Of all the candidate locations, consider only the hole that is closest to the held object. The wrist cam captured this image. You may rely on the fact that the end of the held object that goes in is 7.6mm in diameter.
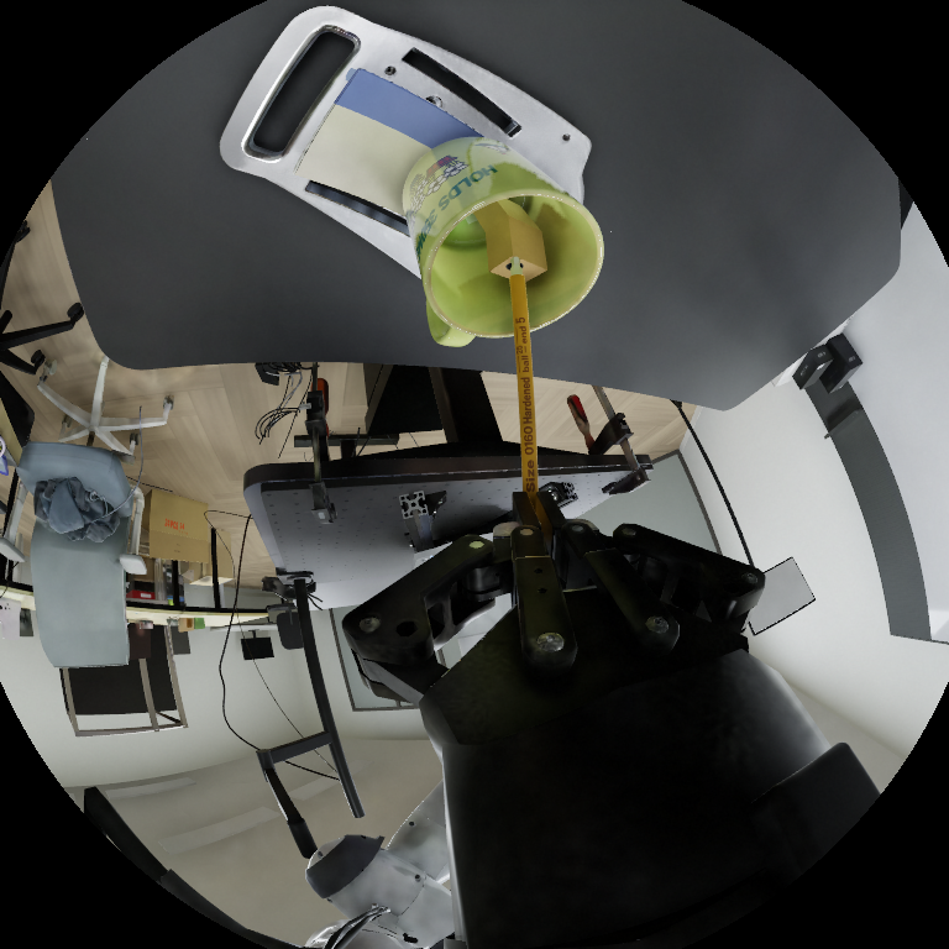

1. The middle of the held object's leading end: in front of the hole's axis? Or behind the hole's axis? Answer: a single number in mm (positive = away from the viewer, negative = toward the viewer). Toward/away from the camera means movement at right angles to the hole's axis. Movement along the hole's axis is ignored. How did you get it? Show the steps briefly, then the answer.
Leading end at (515, 257), hole at (514, 266)
Gap along the axis ≈ 1.9 mm
Pushed straight in, it lands at (514, 254)
Its miss has a component of 11.5 px toward the viewer
Scale that way ≈ 0.99 px/mm
Offset = 11.5 / 0.99 = 11.6 mm
=> -11.6
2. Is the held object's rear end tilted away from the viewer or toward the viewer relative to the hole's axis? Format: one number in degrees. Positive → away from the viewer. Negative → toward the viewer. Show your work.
If it were straight, the held object would be seen about 57° from end-on
It's seen about 62° from end-on
Its rear end leans 62 - 57 = 5° away from the viewer, so its leading end points toward the viewer
=> 5
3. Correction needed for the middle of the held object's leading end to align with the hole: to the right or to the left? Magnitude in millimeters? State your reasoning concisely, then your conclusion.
Leading end at (515, 257), hole at (514, 266)
Gap along the axis ≈ 1.9 mm
Pushed straight in, it lands at (514, 254)
Its miss has a component of 1.3 px to the right
Scale that way ≈ 1.93 px/mm
Offset = 1.3 / 1.93 = 0.7 mm
=> 0.7 mm left
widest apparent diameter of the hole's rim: 16 px
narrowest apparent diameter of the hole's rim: 8 px
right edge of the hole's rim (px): (522, 265)
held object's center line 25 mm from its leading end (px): (519, 302)
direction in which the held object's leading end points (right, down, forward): [-0.06, -0.99, -0.12]
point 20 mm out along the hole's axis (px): (518, 298)
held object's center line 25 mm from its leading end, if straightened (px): (519, 300)
